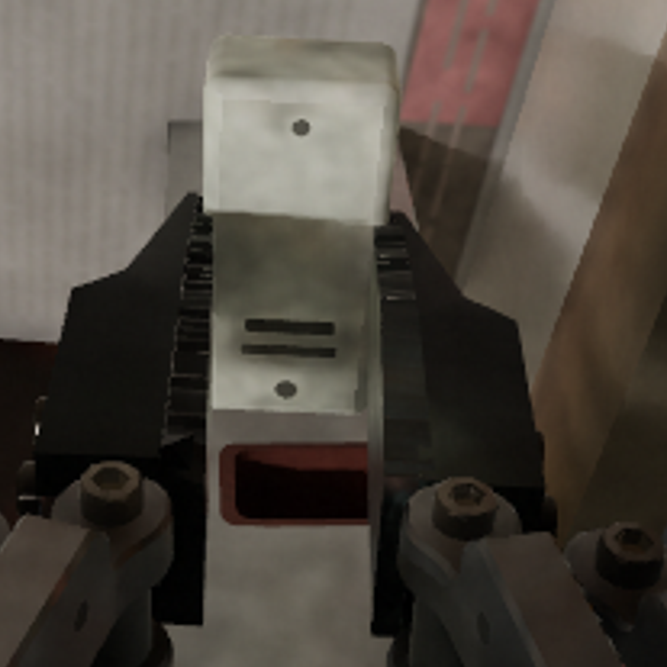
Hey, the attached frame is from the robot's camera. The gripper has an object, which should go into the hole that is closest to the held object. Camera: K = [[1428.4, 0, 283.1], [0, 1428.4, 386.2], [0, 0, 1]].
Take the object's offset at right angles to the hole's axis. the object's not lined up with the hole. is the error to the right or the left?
to the left
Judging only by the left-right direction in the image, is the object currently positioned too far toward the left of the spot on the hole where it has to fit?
Yes
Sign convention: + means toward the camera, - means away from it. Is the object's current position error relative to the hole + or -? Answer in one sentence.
The error is +.
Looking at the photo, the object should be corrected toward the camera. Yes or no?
No
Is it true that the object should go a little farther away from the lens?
Yes
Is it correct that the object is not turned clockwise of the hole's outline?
No
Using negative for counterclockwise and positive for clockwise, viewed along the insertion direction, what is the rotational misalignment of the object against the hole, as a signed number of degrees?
+3.9°
